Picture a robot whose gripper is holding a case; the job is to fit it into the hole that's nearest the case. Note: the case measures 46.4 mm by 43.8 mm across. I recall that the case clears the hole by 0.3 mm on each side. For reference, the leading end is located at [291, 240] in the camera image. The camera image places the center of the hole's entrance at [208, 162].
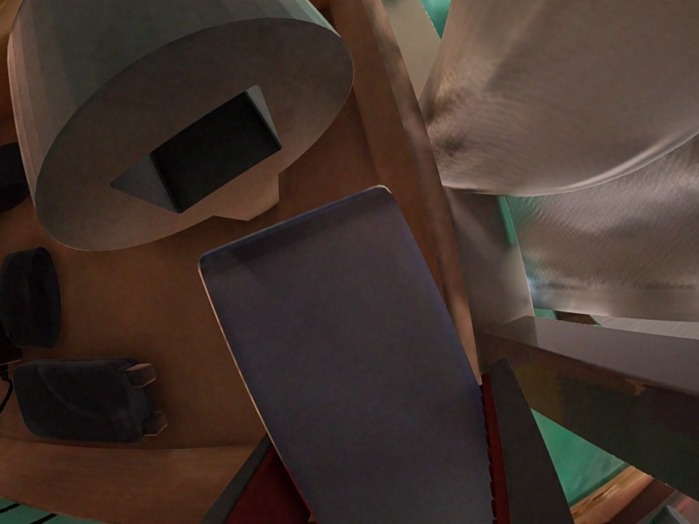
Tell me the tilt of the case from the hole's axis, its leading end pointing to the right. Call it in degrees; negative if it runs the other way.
8

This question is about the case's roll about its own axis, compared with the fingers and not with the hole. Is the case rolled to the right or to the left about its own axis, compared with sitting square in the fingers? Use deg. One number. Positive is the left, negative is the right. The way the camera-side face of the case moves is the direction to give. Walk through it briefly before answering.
Across its leading end, its midline runs from [214, 271] to [363, 211]
Square in the fingers, that would run from [233, 273] to [361, 201]
So it's rolled about 33° to the right
So: -33

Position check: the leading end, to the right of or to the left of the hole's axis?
right

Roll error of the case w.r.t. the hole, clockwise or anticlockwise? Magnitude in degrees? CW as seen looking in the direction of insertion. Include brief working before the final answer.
Across its leading end, its midline runs from [214, 271] to [363, 211]
Matched to the hole, that would run from [218, 273] to [365, 207]
So it's rolled about 10° clockwise
So: clockwise, 10 deg

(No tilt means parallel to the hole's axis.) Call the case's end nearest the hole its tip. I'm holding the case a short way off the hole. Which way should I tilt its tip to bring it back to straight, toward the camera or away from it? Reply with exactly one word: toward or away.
toward

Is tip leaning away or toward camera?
away

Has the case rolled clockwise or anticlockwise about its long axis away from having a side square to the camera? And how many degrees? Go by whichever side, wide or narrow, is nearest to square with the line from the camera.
clockwise, 6 deg

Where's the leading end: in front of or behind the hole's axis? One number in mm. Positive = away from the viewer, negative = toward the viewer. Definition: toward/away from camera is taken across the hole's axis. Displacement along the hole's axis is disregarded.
-4.7

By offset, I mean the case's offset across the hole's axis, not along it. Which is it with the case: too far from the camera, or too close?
Too close to the camera, 4.7 mm.

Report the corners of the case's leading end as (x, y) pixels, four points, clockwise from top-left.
[193, 255], [386, 179], [349, 232], [228, 282]

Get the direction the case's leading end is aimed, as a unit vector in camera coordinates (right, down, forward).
[-0.40, -0.90, 0.19]

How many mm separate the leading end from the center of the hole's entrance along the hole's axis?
33.5 mm

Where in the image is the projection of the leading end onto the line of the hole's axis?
[264, 259]

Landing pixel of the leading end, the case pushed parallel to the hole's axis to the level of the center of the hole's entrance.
[231, 140]

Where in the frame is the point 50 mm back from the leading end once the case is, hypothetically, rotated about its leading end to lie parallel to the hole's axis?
[389, 396]

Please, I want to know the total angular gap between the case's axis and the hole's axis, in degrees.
9 deg
